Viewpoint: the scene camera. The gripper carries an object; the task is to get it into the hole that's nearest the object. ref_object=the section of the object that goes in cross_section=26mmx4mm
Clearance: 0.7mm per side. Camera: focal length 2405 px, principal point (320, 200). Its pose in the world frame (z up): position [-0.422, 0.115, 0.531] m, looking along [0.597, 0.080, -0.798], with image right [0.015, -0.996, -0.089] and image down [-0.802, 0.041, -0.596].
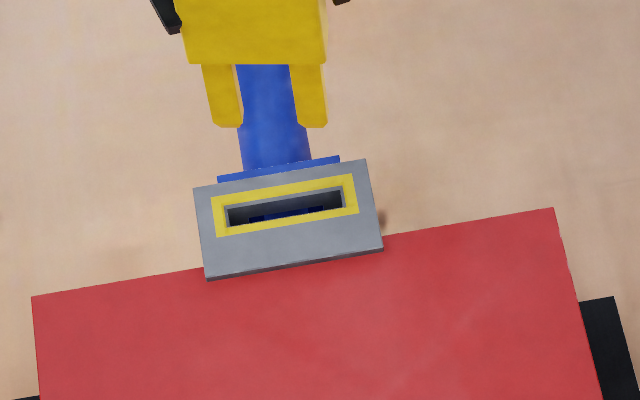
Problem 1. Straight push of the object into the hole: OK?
Not yet. Tilt the object's rear end 7° to the far side, pivoting on its bottom. Turn it 12° counterclockwise, as seen from its rear end. Then slide it straight in.

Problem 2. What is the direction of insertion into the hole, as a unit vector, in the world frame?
[0.00, 0.00, -1.00]

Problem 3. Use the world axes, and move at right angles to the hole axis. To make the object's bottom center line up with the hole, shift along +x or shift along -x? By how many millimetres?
0.3 mm -x

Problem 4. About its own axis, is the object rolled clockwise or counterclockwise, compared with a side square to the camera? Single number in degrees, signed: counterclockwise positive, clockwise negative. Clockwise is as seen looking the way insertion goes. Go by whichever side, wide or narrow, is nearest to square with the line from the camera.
-12

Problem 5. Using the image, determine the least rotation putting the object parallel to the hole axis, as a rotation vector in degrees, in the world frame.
[-1, 7, 0]

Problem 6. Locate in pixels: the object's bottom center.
(272, 125)

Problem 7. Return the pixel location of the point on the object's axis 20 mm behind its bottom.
(264, 77)

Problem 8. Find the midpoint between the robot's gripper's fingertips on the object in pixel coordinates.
(259, 15)

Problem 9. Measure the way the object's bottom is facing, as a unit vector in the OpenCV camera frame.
[0.07, 0.49, 0.87]

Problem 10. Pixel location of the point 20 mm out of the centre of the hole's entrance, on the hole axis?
(275, 153)

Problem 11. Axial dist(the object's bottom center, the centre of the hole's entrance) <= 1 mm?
No

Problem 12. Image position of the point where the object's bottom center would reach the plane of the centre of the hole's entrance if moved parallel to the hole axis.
(285, 204)

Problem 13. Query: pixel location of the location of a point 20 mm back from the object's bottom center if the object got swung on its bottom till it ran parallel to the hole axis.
(262, 68)
